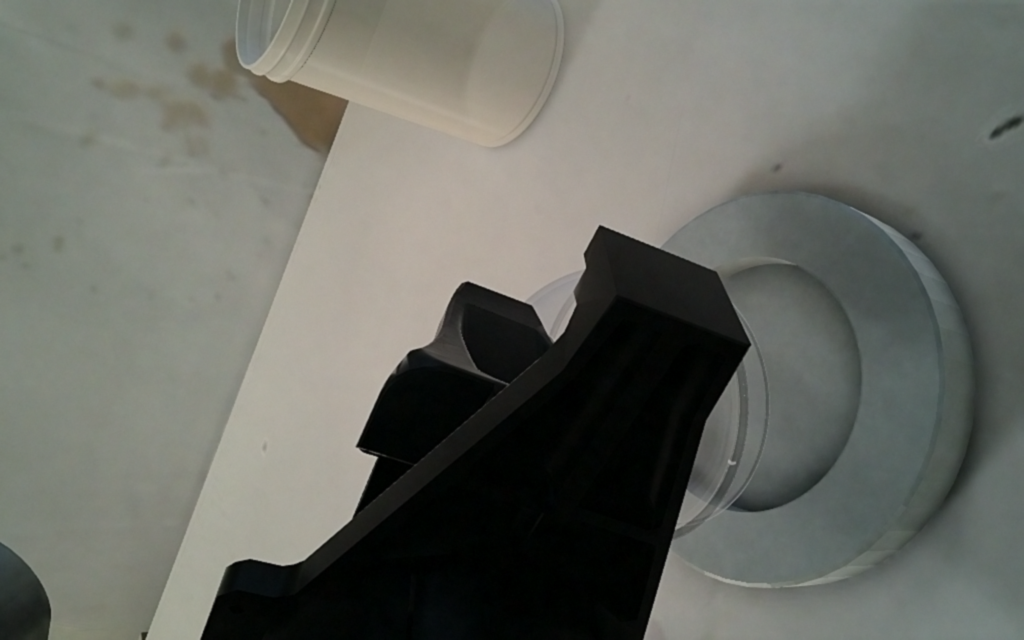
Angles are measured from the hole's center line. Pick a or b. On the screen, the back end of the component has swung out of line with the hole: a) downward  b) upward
a

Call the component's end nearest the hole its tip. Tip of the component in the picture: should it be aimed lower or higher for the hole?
lower

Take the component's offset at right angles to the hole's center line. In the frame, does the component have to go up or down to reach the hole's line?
It has to go up in the frame.

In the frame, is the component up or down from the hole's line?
It's down from the line in the frame.

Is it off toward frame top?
No

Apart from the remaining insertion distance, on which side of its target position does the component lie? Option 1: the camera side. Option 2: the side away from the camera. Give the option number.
2
